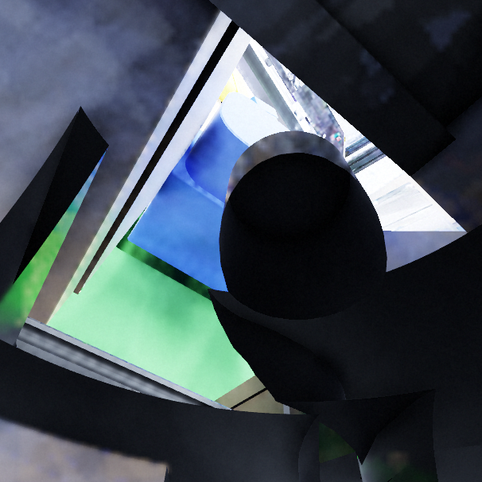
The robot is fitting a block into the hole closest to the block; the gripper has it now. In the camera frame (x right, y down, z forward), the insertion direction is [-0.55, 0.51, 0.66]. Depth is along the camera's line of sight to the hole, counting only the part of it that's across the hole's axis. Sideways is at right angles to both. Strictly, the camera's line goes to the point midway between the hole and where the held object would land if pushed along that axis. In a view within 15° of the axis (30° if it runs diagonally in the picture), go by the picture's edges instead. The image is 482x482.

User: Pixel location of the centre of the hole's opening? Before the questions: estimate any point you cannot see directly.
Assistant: (201, 257)
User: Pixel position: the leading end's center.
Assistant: (206, 252)
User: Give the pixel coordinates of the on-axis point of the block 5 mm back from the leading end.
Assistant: (212, 246)
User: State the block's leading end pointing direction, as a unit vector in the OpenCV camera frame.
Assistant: [-0.55, 0.53, 0.65]
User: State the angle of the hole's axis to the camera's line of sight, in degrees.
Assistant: 43.0 deg
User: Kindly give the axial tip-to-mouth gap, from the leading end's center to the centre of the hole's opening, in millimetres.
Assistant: 2.6 mm
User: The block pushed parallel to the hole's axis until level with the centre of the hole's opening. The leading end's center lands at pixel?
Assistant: (203, 255)
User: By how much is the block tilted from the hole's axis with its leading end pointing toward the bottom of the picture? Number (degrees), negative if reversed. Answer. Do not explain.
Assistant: 0.8
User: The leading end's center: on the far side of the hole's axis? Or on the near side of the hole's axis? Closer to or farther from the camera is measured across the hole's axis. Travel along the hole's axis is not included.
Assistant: far side
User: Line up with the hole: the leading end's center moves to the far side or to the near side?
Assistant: near side
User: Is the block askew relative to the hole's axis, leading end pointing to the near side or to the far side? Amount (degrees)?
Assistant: near side, 0.9 deg
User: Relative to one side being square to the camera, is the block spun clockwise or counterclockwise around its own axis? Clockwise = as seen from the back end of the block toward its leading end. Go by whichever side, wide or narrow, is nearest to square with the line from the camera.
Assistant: counterclockwise
